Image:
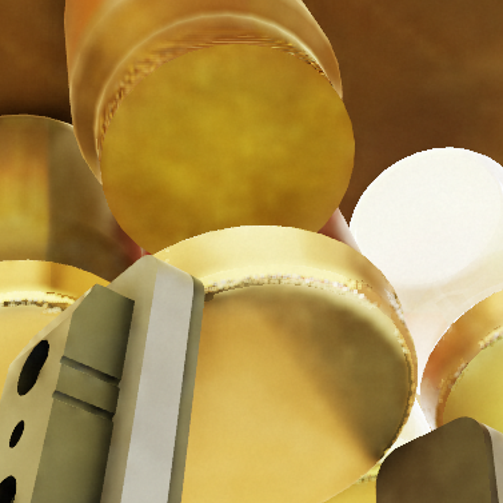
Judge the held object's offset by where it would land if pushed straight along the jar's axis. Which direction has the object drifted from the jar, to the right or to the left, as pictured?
It has drifted to the left.
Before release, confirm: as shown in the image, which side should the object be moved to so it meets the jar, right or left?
Right
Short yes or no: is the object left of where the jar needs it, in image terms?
Yes
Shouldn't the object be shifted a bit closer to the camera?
Yes
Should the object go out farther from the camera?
No
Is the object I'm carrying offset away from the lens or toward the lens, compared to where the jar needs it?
It's offset away from the lens.
